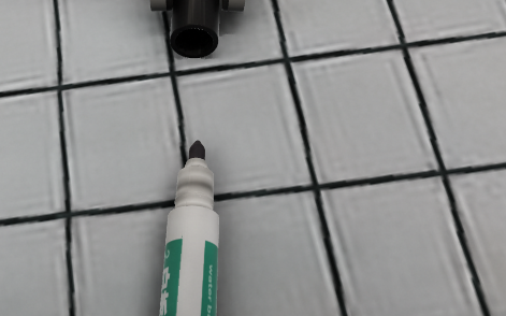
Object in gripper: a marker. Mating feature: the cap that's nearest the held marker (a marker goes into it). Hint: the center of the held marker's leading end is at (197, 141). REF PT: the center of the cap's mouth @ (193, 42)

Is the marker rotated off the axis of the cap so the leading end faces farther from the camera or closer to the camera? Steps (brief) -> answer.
If it were straight, the marker would be seen about 59° from end-on
It's seen about 56° from end-on
Its tail end leans 59 - 56 = 3° closer to the camera, so its leading end points farther from the camera
Final answer: Farther

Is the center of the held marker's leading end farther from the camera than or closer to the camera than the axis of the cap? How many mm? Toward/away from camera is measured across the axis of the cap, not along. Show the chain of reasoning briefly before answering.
Leading end at (197, 141), cap at (193, 42)
Gap along the axis ≈ 34.2 mm
Pushed straight in, it lands at (202, 49)
Its miss has a component of 6.7 px farther from the camera
Scale that way ≈ 2.15 px/mm
Offset = 6.7 / 2.15 = 3.1 mm
Final answer: Farther, 3.1 mm

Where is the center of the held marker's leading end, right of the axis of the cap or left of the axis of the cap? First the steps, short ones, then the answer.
Leading end at (197, 141), cap at (193, 42)
Gap along the axis ≈ 34.2 mm
Pushed straight in, it lands at (202, 49)
Its miss has a component of 8.9 px right
Scale that way ≈ 3.09 px/mm
Offset = 8.9 / 3.09 = 2.9 mm
Final answer: Right

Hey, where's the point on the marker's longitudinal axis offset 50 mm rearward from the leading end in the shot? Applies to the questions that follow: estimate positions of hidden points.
(188, 296)

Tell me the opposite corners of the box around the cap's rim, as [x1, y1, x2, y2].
[175, 28, 212, 55]

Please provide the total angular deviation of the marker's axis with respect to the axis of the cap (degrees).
3 degrees
